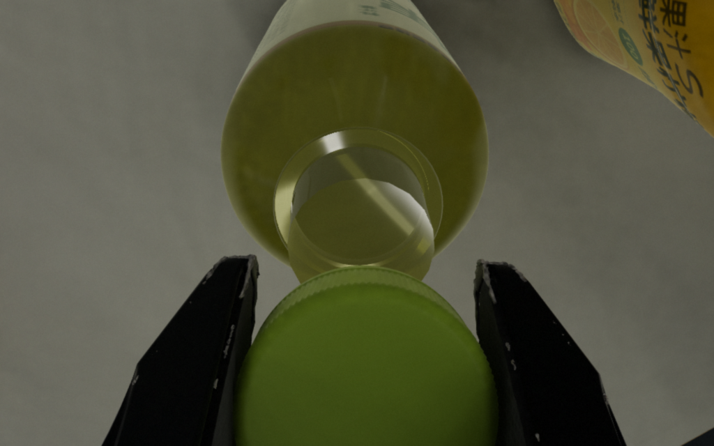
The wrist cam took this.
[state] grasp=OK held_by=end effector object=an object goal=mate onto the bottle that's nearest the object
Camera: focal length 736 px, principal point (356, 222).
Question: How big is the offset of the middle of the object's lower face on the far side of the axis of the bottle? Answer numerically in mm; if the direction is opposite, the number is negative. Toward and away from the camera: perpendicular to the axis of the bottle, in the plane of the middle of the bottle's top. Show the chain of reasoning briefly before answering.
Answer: Leading end at (363, 376), bottle at (361, 247)
Gap along the axis ≈ 29.1 mm
Pushed straight on, it lands at (358, 272)
Its miss has a component of 24.6 px away from the camera
Scale that way ≈ 5.4 px/mm
Offset = 24.6 / 5.4 = 4.6 mm
Final answer: 4.6

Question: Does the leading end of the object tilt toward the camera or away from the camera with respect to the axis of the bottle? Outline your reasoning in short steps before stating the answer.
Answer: If it were straight, the object would be seen about 36° from end-on
It's seen about 14° from end-on
Its tail end leans 36 - 14 = 22° toward the camera, so its leading end points away from the camera
Final answer: away

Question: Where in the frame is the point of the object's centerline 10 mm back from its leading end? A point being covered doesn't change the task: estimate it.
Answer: (364, 398)

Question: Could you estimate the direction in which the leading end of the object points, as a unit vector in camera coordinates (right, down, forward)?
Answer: [-0.01, -0.04, 1.00]

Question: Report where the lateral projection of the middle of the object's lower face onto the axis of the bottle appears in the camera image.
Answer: (367, 347)
